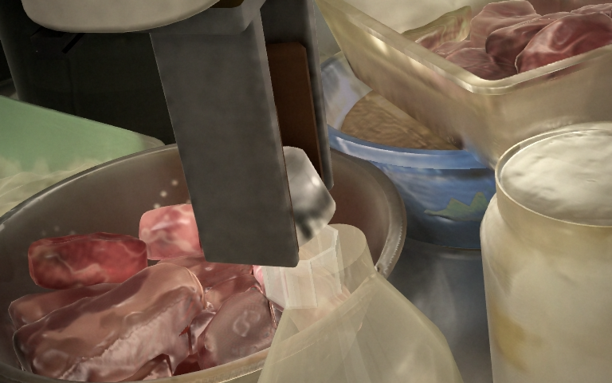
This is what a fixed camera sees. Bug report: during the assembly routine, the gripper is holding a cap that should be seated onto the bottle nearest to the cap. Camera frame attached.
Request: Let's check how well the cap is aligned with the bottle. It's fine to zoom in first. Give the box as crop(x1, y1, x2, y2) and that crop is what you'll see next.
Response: crop(200, 170, 360, 330)
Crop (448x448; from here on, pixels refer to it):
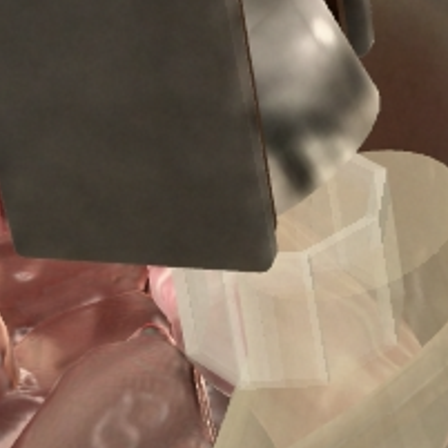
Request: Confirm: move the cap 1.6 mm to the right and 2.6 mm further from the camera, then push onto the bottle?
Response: Not yet. Tilt the cap's rear end 21° to the right and 7° nearer to the camera, pivoting on its lower end. Then make that move, and guide it straight on.
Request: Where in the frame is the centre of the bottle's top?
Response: (274, 198)
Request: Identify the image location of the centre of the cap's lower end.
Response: (253, 162)
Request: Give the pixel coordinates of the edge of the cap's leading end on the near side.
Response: (257, 228)
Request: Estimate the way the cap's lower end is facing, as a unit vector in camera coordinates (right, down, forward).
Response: [0.48, 0.79, 0.38]
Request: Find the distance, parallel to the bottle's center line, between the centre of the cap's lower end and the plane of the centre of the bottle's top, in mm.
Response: 6.6 mm
